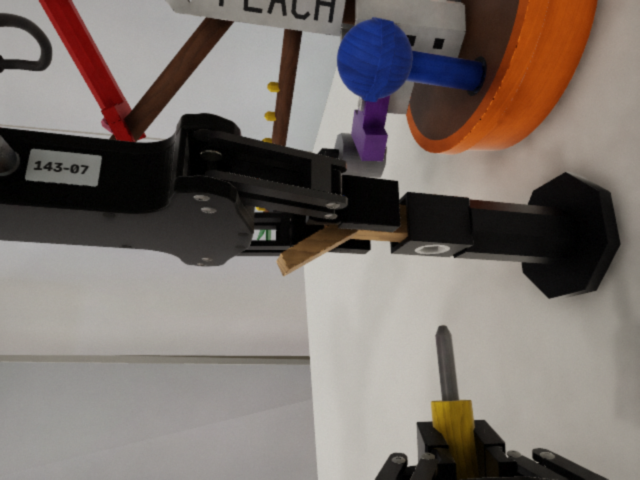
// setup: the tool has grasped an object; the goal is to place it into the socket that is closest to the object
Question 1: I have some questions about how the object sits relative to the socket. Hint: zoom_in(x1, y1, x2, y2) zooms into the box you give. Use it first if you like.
zoom_in(380, 210, 590, 420)
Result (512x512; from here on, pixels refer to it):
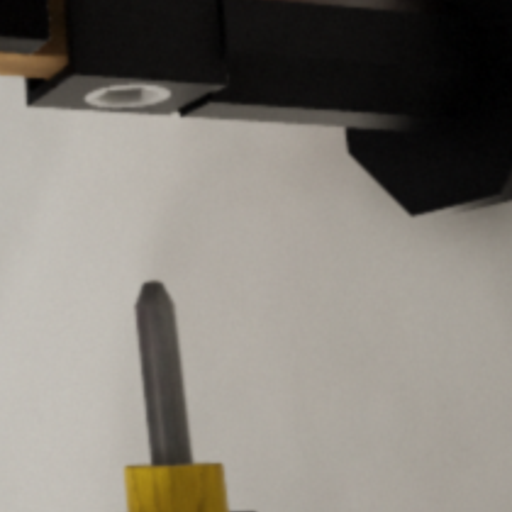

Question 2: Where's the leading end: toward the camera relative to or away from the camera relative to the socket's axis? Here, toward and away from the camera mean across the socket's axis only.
Away

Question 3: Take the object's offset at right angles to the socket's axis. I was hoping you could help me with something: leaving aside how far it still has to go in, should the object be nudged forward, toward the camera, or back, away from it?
forward

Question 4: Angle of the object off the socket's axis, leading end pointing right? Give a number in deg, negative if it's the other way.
-2

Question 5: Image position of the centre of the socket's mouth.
[127, 96]

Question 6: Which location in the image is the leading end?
[152, 281]

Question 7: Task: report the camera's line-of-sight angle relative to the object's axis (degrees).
84 degrees

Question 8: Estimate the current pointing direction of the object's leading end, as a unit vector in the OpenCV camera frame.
[-0.03, -0.95, 0.30]

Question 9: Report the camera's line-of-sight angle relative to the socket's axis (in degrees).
75 degrees

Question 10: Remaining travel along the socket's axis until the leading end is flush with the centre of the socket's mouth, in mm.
29.9 mm

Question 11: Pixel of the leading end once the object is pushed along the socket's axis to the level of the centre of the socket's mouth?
[139, 104]

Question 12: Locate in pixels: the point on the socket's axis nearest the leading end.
[140, 278]
